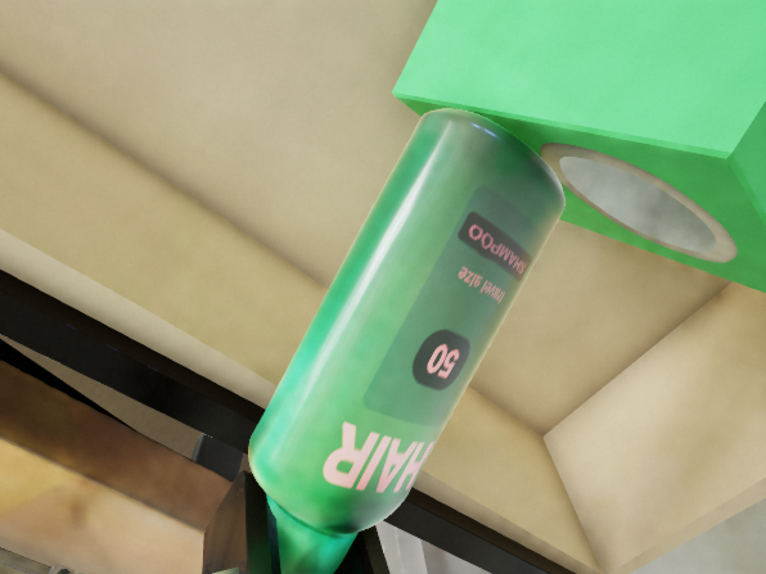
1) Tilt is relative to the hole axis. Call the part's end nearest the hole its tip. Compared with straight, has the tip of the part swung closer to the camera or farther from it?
farther
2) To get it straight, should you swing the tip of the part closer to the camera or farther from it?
closer
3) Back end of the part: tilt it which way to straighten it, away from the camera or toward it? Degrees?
Away from the camera, 5°
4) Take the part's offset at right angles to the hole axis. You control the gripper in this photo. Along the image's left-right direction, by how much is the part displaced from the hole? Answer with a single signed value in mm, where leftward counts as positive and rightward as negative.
+29 mm
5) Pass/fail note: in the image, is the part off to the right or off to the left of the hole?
Off to the left
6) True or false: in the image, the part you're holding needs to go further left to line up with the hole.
False
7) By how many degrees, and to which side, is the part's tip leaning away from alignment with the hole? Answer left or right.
2 degrees, left
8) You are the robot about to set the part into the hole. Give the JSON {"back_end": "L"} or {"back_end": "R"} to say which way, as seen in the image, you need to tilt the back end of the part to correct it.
{"back_end": "L"}
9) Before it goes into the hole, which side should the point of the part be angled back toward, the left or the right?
It should be angled back toward the right.
